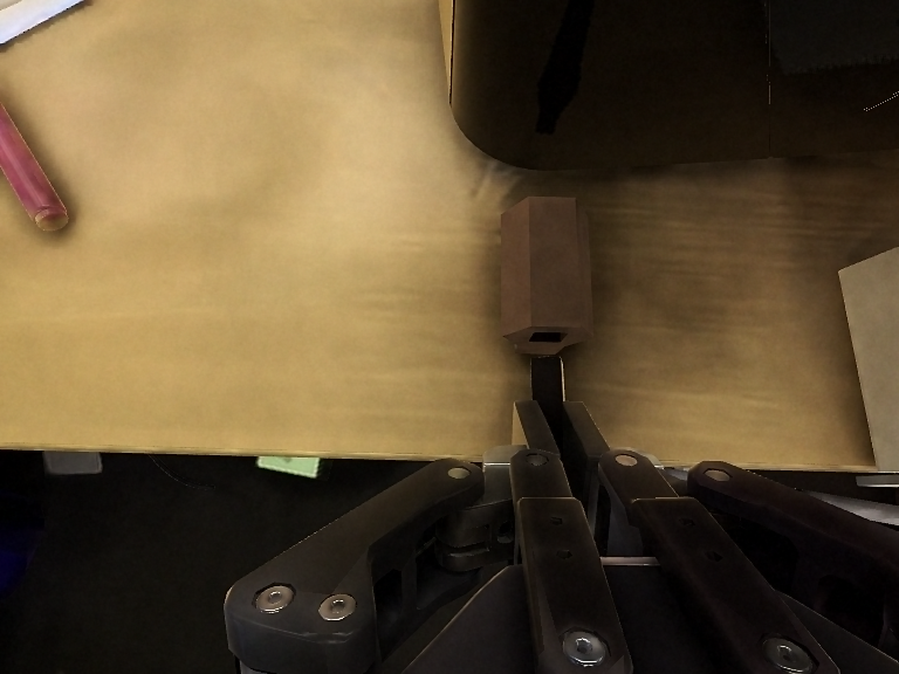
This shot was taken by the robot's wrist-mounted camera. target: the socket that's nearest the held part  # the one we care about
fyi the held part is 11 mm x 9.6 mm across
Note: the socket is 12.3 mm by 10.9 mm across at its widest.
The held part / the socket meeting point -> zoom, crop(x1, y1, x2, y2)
crop(450, 270, 600, 420)
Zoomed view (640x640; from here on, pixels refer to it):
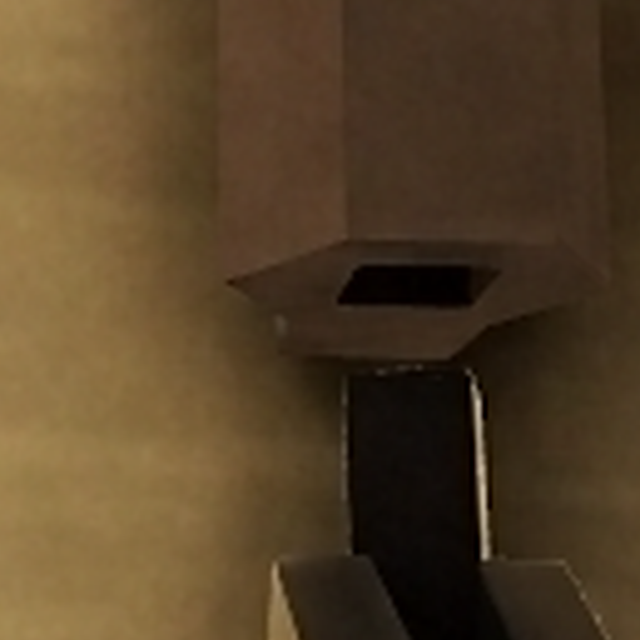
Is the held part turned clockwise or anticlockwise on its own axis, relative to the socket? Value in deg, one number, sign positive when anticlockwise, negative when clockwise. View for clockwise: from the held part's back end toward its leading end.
16
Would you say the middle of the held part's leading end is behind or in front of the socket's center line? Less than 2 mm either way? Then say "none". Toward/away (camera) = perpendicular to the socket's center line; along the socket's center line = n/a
none
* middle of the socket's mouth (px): (416, 287)
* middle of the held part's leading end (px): (412, 380)
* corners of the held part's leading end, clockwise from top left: (340, 369), (471, 362), (481, 391), (356, 398)
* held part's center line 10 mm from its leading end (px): (418, 512)
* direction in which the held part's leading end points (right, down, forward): [0.00, -0.97, 0.25]
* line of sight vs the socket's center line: 75 degrees
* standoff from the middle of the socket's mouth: 7.3 mm
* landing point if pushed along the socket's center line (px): (409, 286)
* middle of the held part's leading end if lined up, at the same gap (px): (418, 381)
